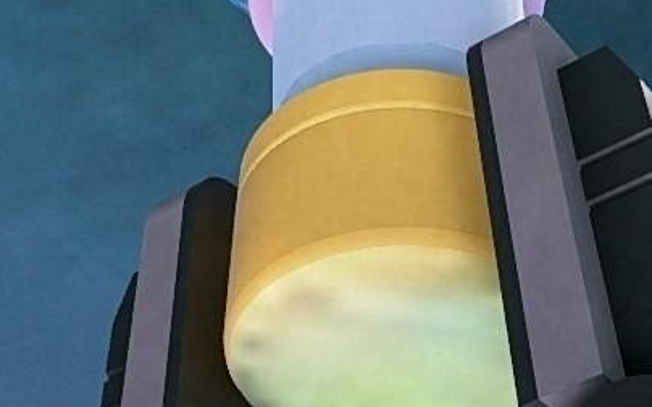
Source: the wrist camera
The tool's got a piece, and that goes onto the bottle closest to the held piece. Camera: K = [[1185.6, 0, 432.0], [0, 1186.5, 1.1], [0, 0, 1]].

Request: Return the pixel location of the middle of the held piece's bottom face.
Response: (400, 186)

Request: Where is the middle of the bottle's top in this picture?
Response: (403, 134)

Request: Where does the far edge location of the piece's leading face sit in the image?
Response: (402, 288)

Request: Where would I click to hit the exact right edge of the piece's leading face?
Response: (559, 183)

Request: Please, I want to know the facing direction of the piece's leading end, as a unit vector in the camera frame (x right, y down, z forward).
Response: [-0.02, -0.62, 0.79]

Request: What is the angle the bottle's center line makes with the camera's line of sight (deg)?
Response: 49°

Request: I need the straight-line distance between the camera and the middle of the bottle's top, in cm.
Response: 12.2 cm

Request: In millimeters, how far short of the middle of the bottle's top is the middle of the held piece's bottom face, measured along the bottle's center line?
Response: 5 mm

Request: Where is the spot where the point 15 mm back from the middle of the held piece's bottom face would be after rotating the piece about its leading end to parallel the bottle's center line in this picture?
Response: (403, 316)

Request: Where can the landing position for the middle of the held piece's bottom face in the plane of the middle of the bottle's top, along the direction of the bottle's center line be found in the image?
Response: (399, 147)

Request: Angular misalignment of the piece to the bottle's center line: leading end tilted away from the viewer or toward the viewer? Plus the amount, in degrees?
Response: away, 5°

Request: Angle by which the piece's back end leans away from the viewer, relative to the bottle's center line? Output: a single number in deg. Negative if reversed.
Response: -5

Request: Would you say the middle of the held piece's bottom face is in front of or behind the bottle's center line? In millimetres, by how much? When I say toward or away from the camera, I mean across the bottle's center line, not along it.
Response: behind, 2 mm

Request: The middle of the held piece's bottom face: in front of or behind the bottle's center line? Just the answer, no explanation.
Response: behind

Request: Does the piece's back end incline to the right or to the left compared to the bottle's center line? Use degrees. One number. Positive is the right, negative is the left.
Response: -1
